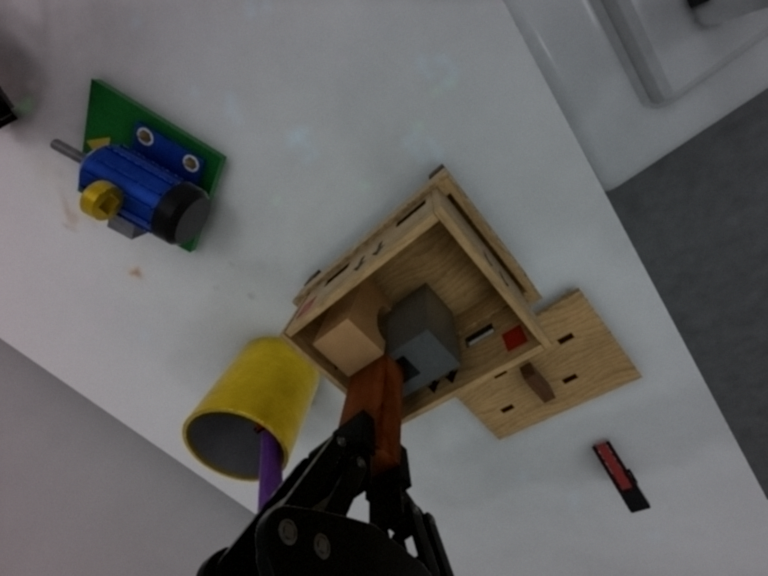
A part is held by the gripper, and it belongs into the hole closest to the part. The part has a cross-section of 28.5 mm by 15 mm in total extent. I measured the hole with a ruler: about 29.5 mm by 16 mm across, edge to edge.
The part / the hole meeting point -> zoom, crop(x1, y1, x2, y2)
crop(310, 310, 460, 460)
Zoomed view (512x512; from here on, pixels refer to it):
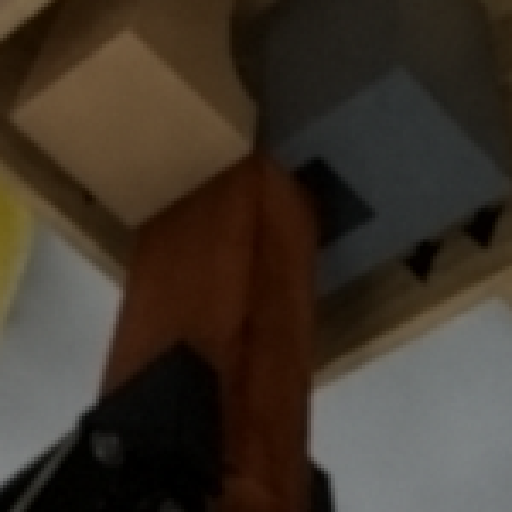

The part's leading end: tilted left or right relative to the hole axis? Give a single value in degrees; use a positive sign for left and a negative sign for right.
1.3

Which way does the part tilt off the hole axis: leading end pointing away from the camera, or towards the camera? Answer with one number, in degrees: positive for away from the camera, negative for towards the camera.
0.8

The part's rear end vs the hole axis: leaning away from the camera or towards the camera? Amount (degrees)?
0.8° towards

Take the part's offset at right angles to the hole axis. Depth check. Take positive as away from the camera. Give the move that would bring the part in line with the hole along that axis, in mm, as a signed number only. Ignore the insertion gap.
+2

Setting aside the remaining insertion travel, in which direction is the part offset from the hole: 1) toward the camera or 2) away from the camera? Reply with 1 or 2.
1
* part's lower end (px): (227, 213)
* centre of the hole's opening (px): (282, 225)
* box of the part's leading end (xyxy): [136, 143, 321, 278]
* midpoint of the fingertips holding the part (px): (206, 441)
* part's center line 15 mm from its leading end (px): (218, 278)
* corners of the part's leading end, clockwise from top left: (136, 224), (263, 143), (321, 202), (194, 278)
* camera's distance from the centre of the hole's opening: 19.7 cm
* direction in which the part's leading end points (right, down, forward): [0.08, -0.45, 0.89]
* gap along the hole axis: 1 mm
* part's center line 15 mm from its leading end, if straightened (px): (216, 279)
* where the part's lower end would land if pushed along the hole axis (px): (228, 209)
